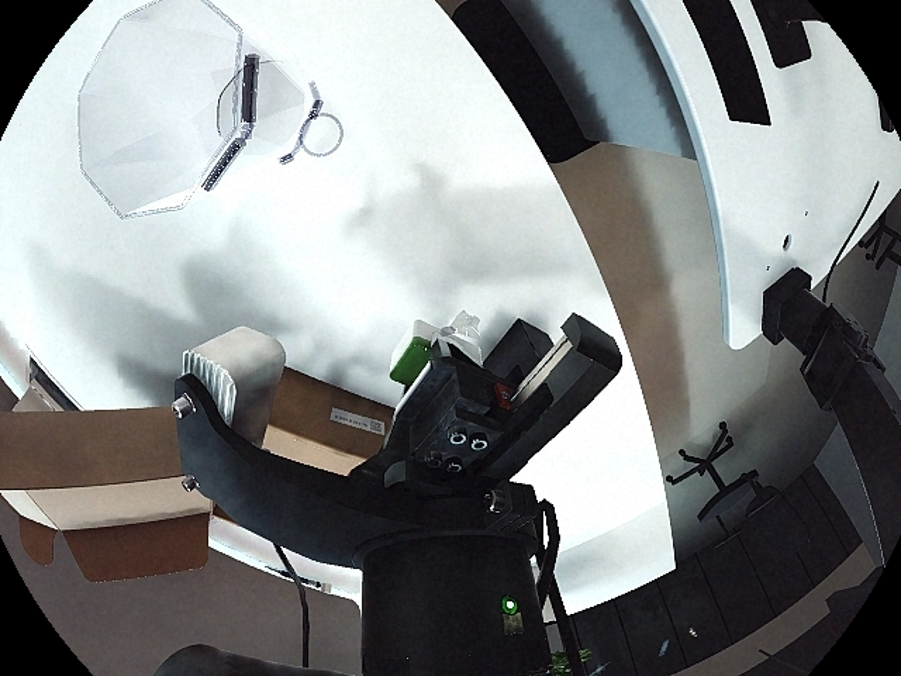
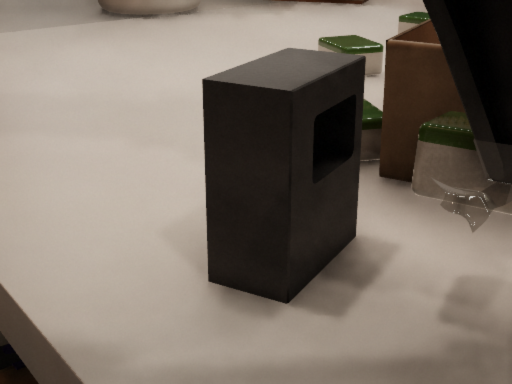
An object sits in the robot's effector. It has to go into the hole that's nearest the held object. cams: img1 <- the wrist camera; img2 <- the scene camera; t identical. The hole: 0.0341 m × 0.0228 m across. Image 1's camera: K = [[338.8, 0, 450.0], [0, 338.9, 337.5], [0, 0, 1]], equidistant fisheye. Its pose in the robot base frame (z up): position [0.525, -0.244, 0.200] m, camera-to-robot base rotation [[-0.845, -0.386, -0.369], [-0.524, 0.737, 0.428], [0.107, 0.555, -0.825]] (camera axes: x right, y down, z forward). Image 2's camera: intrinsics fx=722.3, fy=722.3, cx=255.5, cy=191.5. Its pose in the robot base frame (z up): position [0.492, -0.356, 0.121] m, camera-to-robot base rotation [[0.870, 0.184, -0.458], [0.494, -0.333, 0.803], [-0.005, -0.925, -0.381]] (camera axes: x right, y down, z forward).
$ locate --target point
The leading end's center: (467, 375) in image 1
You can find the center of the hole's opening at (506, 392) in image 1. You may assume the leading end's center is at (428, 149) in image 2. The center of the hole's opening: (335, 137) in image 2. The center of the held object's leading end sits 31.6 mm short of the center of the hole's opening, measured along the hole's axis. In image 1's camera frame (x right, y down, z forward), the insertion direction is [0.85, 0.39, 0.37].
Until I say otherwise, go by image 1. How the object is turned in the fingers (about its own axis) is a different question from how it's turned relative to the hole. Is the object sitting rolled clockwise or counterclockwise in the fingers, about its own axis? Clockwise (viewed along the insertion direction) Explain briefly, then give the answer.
Across its leading end, its midline runs from (453, 391) to (483, 359)
Square in the fingers, that would run from (453, 393) to (482, 357)
So it's rolled about 6° clockwise
Answer: clockwise
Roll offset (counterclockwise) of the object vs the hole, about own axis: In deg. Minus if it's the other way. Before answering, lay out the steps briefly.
Across its leading end, its midline runs from (453, 391) to (483, 359)
Matched to the hole, that would run from (453, 393) to (482, 356)
So it's rolled about 7° clockwise
Answer: -7
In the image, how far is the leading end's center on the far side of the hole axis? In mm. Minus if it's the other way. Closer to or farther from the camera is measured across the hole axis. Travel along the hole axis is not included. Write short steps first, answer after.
Image 1: leading end at (467, 375), hole at (506, 392)
Image 2: leading end at (428, 149), hole at (335, 137)
Let g be the gap along the axis, d the offset away from image 1's camera, and s the offset downward in image 1
s ≈ -0.4 mm
In image 1 it looks 25.1 mm out along the axis: 0.83 g + 0.56 d = 25.1
In image 2 it looks -0.9 mm across the axis (down is positive): 0.61 d - 0.79 s = -0.9
Solving: g = 31.6 mm, d = -2.0 mm
Answer: -2.0
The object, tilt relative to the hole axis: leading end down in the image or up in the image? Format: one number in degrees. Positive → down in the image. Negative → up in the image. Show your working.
Leading end at (467, 375)
30 mm back along its center line: (423, 357)
If it were straight, that would be at (423, 357)
The difference has a component of 0.0 px up in the image
At about 1.77 px/mm, that's 0.0 / 1.77 = 0.0 mm
Its tail end leans asin(0.0 / 30) = 0° that way
Answer: 0
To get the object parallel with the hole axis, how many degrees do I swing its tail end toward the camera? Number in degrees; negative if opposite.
1
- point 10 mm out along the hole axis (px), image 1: (494, 387)
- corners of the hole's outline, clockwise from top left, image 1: (518, 362), (527, 386), (494, 421), (488, 397)
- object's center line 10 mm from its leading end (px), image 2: (460, 155)
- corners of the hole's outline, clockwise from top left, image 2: (314, 117), (356, 92), (353, 155), (312, 186)
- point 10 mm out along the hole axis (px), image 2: (363, 142)
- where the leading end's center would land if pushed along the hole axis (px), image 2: (333, 134)
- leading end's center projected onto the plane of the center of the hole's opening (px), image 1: (508, 392)
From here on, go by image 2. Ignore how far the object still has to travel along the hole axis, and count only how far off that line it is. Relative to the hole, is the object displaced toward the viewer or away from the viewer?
Toward the viewer
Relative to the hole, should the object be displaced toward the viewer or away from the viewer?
Away from the viewer
